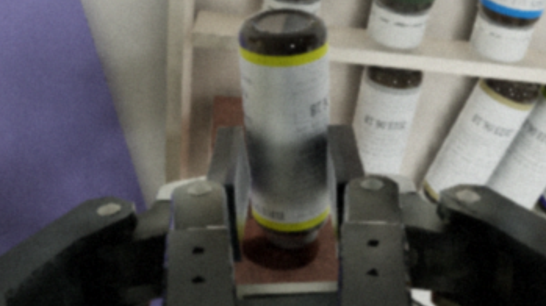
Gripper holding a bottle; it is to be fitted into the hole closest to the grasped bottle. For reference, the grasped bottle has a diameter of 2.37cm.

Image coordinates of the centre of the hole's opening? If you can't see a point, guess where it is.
[278, 241]
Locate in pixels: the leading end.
[292, 231]
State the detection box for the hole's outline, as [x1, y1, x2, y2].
[236, 215, 319, 270]
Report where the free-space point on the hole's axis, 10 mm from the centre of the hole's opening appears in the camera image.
[282, 217]
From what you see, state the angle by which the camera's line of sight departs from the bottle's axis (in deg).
51
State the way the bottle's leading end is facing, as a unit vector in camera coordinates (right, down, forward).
[0.03, 0.85, 0.53]
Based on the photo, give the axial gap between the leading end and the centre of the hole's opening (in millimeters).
6
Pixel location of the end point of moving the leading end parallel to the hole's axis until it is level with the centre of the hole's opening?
[289, 246]
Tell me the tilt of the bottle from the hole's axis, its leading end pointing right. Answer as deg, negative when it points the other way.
10
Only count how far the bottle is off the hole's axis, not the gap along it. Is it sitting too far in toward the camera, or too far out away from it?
Too far in toward the camera
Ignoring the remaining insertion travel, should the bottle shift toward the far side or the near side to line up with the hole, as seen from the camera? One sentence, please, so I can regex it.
It should shift toward the far side.
